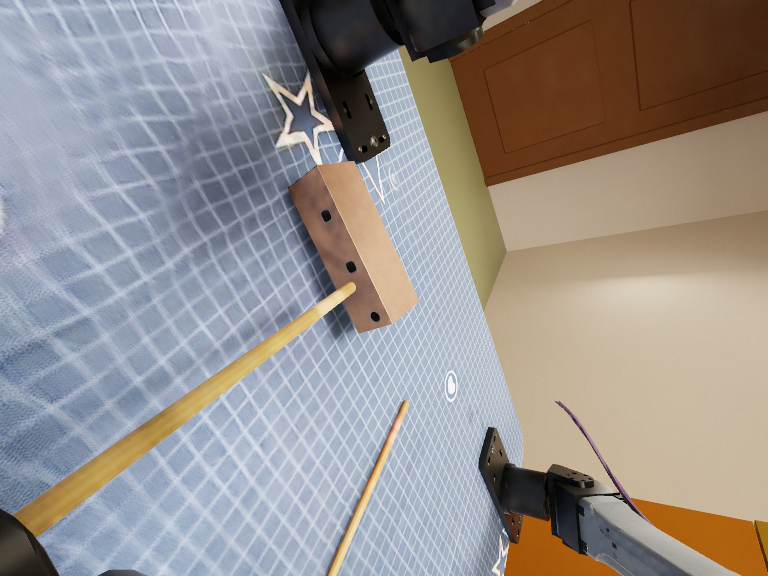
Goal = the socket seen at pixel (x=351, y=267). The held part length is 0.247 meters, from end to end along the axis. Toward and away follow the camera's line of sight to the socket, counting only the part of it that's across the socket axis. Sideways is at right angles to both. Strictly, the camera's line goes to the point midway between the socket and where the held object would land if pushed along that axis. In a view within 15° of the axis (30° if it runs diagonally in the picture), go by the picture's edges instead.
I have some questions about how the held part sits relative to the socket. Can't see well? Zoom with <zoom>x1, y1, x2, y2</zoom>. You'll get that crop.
<zoom>320, 240, 420, 340</zoom>
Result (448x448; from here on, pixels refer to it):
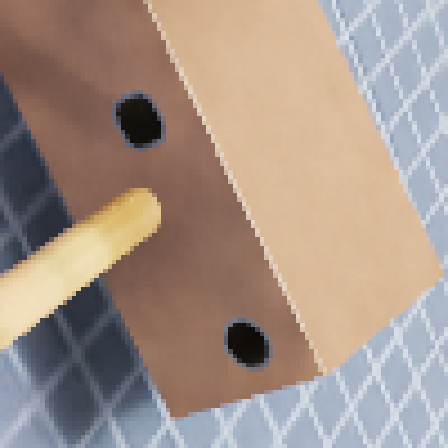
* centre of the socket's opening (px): (139, 121)
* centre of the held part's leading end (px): (143, 207)
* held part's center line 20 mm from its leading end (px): (90, 246)
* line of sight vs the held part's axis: 26 deg
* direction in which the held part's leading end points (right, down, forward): [0.27, -0.26, 0.93]
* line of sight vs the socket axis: 41 deg
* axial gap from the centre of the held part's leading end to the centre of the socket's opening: 21 mm
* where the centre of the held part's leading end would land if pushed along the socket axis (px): (221, 162)
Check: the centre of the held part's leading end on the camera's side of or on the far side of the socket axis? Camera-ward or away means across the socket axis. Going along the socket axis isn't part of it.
camera's side
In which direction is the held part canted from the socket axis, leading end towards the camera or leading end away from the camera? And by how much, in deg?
16 deg away
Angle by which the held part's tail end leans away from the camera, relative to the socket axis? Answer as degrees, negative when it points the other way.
-16
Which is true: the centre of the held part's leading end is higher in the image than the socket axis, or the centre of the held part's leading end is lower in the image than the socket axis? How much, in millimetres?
12 mm lower
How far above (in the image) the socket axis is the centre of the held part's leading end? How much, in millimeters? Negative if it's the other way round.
-12
